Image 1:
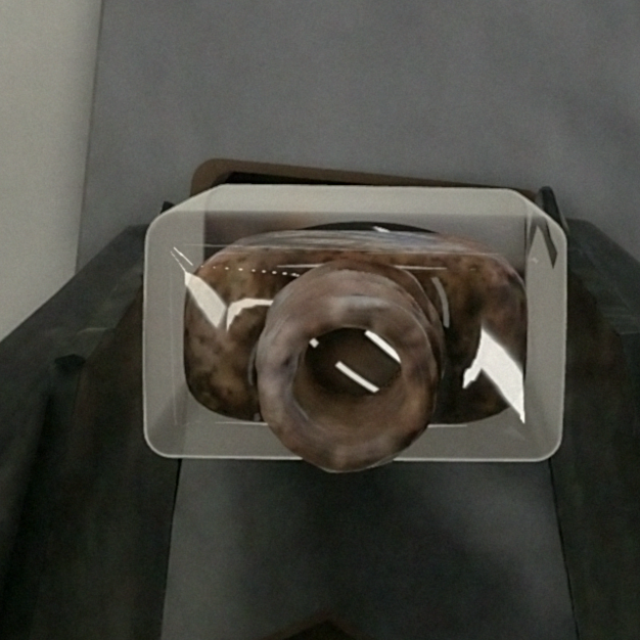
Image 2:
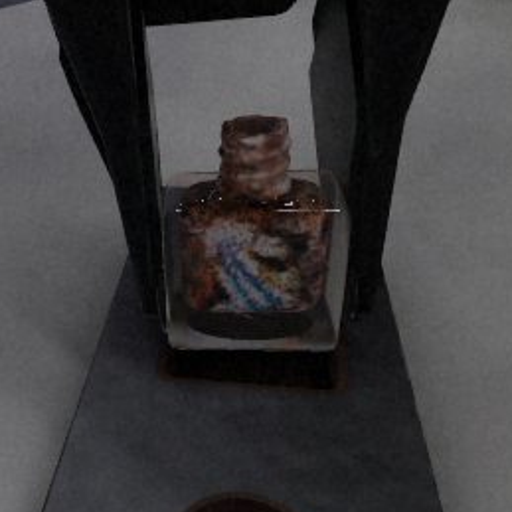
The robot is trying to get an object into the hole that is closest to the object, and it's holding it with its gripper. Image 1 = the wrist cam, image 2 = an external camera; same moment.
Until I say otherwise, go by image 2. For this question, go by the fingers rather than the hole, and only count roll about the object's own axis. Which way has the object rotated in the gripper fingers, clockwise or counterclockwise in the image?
Clockwise

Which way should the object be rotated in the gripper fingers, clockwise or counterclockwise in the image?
Counterclockwise

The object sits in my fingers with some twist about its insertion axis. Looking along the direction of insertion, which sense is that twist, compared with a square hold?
Clockwise

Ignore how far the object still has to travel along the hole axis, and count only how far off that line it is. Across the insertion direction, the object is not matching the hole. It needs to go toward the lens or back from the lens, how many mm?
Back from the lens, 1.6 mm.

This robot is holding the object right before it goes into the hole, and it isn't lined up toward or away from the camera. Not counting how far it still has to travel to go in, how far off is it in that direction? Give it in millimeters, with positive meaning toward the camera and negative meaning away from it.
+1.6 mm

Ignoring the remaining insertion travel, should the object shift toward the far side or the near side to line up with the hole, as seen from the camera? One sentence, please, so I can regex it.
It should shift toward the far side.

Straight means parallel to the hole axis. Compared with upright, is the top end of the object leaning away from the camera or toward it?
away

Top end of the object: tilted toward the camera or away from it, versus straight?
Away

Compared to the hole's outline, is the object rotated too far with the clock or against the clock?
against

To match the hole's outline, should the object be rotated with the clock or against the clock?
with

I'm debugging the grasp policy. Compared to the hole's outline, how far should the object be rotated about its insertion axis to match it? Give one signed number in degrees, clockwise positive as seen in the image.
4.8°

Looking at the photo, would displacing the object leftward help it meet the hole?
No

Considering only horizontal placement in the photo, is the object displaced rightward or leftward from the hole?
It's displaced leftward.

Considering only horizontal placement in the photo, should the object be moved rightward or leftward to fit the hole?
It should be moved rightward.
